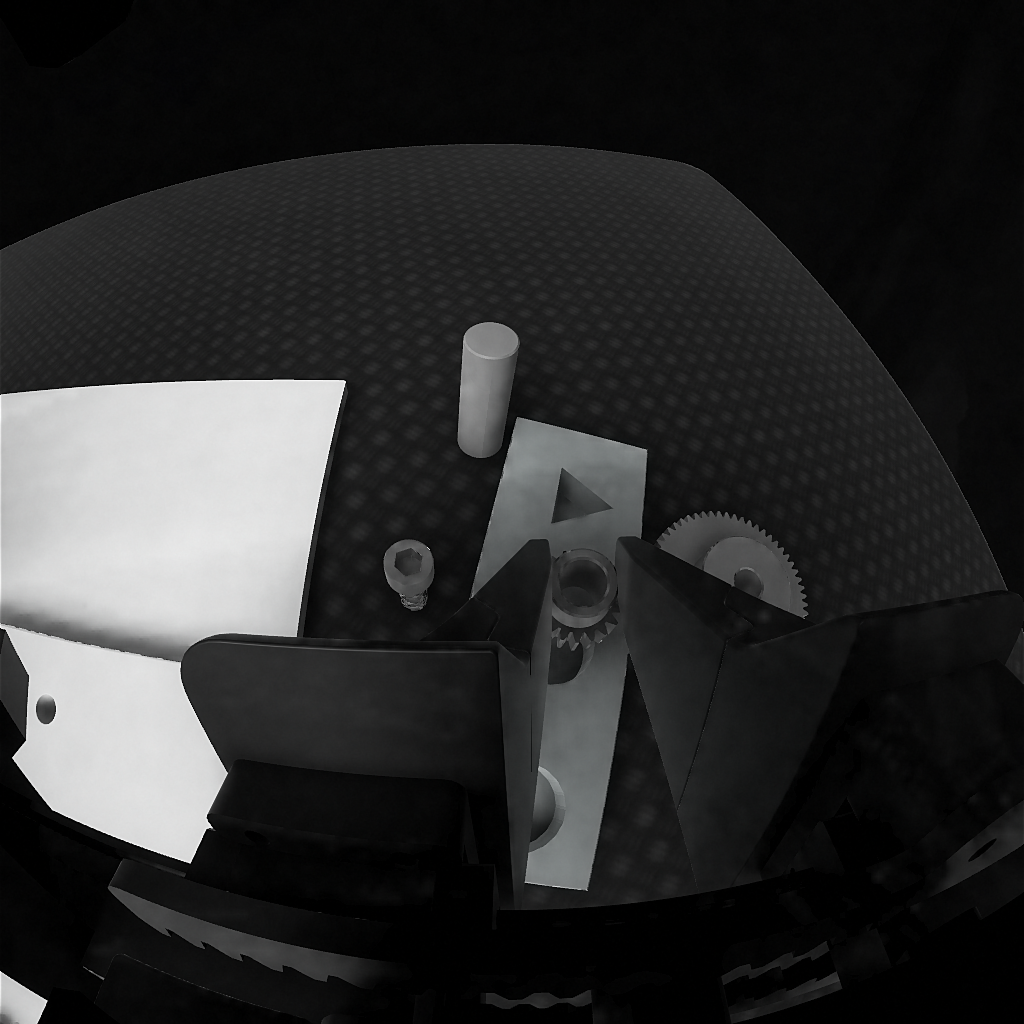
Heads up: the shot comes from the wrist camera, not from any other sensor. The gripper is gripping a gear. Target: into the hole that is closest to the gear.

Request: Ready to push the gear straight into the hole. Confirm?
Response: No. Tilt the gear's upper end 7.4 degrees right and 4.0 degrees toward the top of the picture, pivoting on its leading end. Move the gear 4.0 mm left and 6.2 mm toward the bottom of the picture. Then guide it straight in.

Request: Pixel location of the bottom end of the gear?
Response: [573, 606]

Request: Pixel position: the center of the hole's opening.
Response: [550, 640]

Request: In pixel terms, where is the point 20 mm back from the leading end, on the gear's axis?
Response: [583, 582]

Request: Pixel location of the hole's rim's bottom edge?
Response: [552, 684]

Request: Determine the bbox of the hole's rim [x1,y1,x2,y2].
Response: [505, 597, 594, 684]

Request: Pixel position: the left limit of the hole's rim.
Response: [505, 639]

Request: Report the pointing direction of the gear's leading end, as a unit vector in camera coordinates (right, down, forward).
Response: [0.01, 0.42, 0.91]

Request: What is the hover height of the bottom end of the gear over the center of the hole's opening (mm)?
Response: 10.2 mm

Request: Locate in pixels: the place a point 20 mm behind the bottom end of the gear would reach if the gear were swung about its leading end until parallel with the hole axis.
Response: [594, 576]

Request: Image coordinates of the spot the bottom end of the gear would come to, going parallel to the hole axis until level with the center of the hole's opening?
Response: [565, 618]
